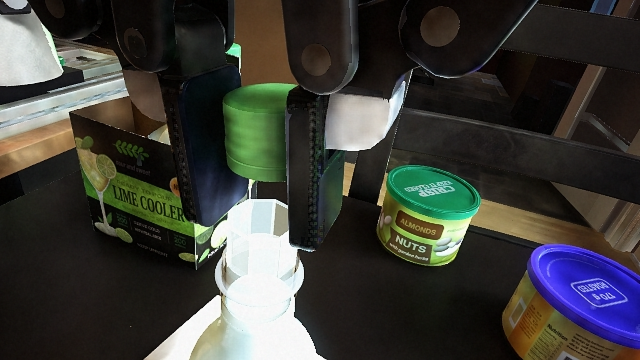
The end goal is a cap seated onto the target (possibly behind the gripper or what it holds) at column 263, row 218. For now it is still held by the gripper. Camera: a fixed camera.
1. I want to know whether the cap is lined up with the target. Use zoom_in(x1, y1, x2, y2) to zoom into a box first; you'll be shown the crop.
zoom_in(190, 60, 430, 300)
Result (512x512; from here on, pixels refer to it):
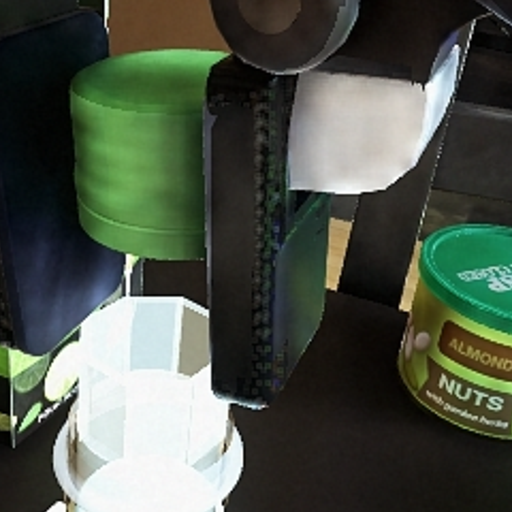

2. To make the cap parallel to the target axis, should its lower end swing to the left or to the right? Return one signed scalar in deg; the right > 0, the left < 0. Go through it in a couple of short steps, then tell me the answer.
Lower end at (185, 210)
10 mm back along its center line: (183, 134)
If it were straight, that would be at (191, 135)
The difference has a component of 8.3 px to the left
At about 8.48 px/mm, that's 8.3 / 8.48 = 1.0 mm
Its upper end leans asin(1.0 / 10) = 6° that way, so its lower end points to the right
Final answer: -6

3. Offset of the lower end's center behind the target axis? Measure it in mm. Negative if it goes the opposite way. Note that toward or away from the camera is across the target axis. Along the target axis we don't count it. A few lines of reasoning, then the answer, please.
Lower end at (185, 210), target at (157, 338)
Gap along the axis ≈ 16.1 mm
Pushed straight on, it lands at (177, 316)
Its miss has a component of 22.9 px away from the viewer
Scale that way ≈ 4.4 px/mm
Offset = 22.9 / 4.4 = 5.2 mm
Final answer: +5.2

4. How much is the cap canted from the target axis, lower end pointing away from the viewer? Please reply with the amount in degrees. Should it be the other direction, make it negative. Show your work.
If it were straight, the cap would be seen about 63° from end-on
It's seen about 65° from end-on
Its upper end leans 65 - 63 = 2° away from the viewer, so its lower end points toward the viewer
Final answer: -2

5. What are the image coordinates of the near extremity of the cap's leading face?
(182, 261)

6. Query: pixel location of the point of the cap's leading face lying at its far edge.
(187, 171)

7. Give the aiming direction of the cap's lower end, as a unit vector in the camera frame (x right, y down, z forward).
[-0.03, 0.88, 0.48]

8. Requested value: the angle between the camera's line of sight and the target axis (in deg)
54
